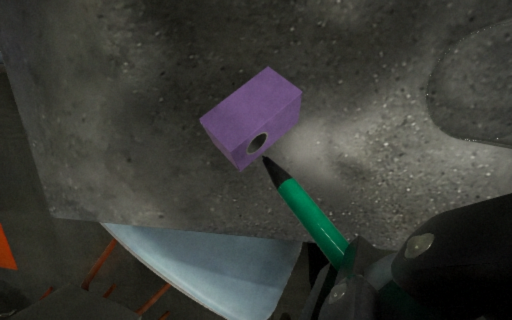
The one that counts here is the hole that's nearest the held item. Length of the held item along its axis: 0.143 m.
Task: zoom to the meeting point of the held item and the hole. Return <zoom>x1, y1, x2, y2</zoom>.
<zoom>220, 100, 320, 200</zoom>
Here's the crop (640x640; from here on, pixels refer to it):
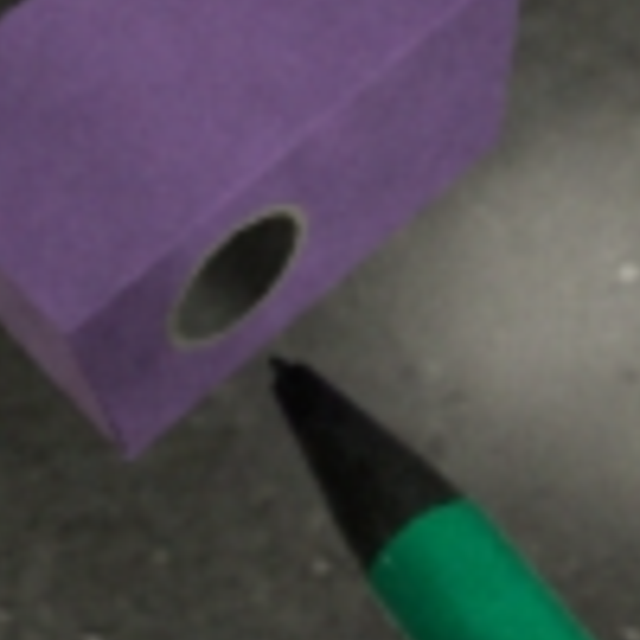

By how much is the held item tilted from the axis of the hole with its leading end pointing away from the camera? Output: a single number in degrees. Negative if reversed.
+18

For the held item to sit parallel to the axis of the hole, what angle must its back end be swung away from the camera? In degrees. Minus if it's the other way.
+18

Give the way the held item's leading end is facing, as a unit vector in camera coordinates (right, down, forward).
[-0.47, -0.63, 0.62]

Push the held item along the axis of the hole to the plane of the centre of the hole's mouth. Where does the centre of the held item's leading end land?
[214, 300]

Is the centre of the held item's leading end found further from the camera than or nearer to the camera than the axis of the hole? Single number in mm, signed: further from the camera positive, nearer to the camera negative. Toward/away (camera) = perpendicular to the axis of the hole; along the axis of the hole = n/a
0

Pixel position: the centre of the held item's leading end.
[274, 359]

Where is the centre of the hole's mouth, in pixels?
[237, 278]

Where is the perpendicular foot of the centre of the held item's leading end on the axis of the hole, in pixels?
[298, 335]

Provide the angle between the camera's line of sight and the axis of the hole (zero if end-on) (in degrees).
66°
